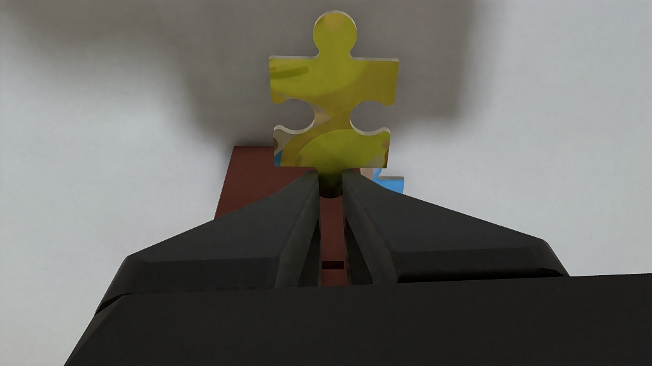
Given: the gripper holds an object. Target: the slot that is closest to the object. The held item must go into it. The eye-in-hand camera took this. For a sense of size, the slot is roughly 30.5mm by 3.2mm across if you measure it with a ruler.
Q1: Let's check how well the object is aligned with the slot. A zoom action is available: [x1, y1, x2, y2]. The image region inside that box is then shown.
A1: [160, 0, 520, 360]
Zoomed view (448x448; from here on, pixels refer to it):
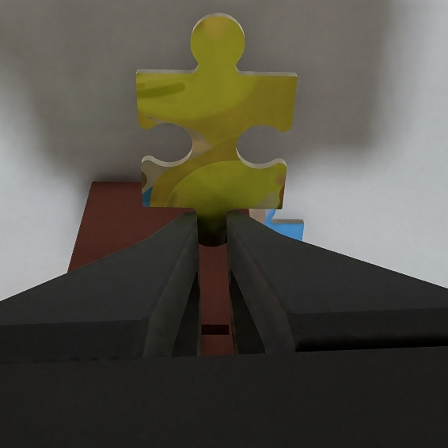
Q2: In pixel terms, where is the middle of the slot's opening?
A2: (163, 329)
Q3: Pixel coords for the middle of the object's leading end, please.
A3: (211, 244)
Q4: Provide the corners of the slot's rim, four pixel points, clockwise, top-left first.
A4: (98, 323), (229, 324), (229, 334), (96, 334)
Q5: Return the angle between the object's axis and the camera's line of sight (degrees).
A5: 52 deg
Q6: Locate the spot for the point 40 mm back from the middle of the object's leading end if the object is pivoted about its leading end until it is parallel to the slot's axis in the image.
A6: (215, 71)
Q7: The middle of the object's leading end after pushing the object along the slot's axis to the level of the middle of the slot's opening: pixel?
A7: (209, 307)
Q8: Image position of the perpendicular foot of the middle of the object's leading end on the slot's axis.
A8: (160, 265)
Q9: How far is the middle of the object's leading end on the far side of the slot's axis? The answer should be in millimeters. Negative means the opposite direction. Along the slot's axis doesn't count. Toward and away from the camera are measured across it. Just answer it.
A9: 6.9
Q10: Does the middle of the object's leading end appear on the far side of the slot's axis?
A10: yes
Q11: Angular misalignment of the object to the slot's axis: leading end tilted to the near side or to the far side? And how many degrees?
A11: near side, 1 deg
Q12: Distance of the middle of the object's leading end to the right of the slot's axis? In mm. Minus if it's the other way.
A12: 11.0
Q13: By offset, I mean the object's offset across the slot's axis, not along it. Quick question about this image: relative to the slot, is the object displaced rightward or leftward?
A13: It's displaced rightward.
